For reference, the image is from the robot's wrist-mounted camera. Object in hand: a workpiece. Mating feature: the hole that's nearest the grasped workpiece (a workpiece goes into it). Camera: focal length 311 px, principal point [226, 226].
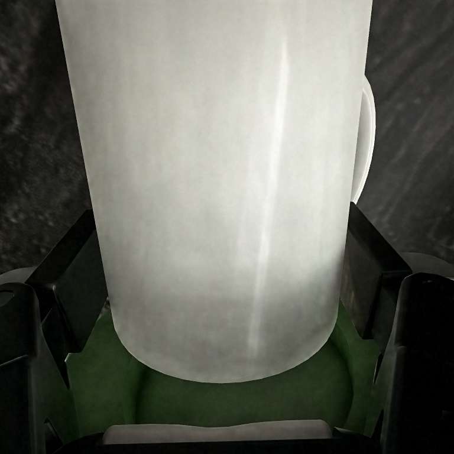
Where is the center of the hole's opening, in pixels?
[233, 357]
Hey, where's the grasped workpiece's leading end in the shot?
[225, 303]
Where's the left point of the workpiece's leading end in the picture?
[119, 316]
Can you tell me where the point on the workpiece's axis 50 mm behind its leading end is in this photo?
[220, 149]
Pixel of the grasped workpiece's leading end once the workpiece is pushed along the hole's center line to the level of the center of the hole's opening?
[231, 328]
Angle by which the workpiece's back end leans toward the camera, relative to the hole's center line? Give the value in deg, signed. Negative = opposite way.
-9
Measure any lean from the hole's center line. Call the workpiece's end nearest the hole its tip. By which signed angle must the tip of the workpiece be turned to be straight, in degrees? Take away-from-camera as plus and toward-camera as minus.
+9°
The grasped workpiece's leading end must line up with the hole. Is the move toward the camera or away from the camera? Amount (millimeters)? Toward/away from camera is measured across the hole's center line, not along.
Toward, 11.7 mm
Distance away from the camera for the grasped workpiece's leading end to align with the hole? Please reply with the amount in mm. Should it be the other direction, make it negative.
-11.7
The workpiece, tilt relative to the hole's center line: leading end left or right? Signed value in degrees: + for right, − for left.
-11
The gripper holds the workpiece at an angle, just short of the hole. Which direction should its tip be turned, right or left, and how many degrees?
Right, 11 degrees
